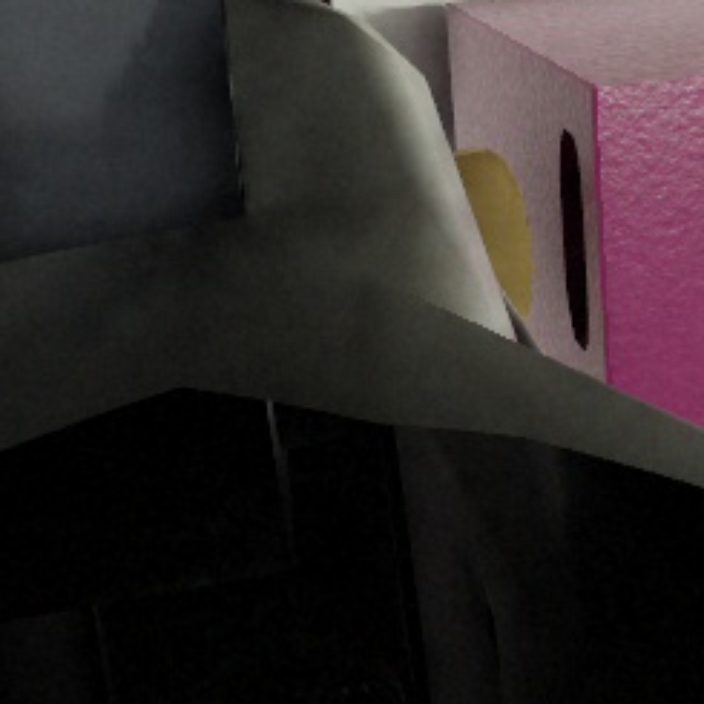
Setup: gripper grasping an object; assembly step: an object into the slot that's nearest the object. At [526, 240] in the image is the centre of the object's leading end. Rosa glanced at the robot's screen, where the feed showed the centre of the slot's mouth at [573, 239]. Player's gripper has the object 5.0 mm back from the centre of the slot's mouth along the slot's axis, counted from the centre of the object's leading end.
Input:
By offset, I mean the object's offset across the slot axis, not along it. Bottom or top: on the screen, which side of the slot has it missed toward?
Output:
top
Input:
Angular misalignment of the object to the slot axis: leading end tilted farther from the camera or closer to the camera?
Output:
Closer
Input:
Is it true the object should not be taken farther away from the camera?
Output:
Yes
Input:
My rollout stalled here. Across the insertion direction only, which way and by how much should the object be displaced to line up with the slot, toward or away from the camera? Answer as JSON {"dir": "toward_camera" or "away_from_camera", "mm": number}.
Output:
{"dir": "toward_camera", "mm": 3.3}
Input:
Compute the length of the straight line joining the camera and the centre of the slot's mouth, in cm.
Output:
14.1 cm
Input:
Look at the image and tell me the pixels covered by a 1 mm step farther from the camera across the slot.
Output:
2.3
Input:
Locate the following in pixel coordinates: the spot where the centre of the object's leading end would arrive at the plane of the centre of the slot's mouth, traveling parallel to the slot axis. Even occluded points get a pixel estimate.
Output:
[565, 235]
